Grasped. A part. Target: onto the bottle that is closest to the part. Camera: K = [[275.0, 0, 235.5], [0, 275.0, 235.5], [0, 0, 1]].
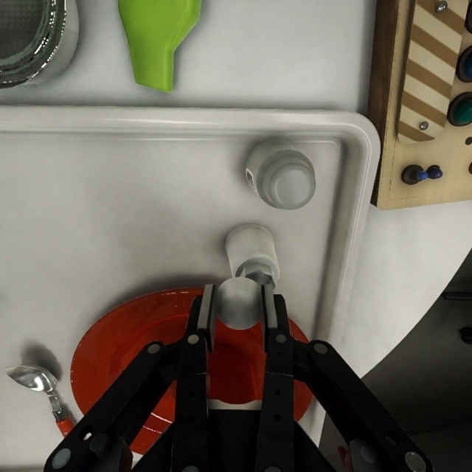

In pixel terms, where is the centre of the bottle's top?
[258, 286]

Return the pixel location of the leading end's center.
[240, 298]

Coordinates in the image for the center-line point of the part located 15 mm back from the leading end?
[239, 312]

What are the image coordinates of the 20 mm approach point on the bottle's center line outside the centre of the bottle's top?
[263, 304]

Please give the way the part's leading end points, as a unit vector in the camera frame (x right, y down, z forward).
[0.04, -0.35, 0.93]

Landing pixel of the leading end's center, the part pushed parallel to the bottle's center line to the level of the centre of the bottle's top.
[238, 288]

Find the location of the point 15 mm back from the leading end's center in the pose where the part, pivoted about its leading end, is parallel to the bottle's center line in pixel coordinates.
[241, 313]

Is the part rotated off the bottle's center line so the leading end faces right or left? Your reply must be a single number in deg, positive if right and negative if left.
5

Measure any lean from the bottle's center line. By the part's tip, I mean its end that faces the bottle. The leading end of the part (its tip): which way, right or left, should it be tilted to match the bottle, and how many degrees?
Left, 5°

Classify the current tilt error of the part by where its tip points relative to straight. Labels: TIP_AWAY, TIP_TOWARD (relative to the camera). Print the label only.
TIP_AWAY

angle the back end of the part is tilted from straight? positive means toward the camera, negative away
+4°

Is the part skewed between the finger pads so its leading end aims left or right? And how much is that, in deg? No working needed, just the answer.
0°
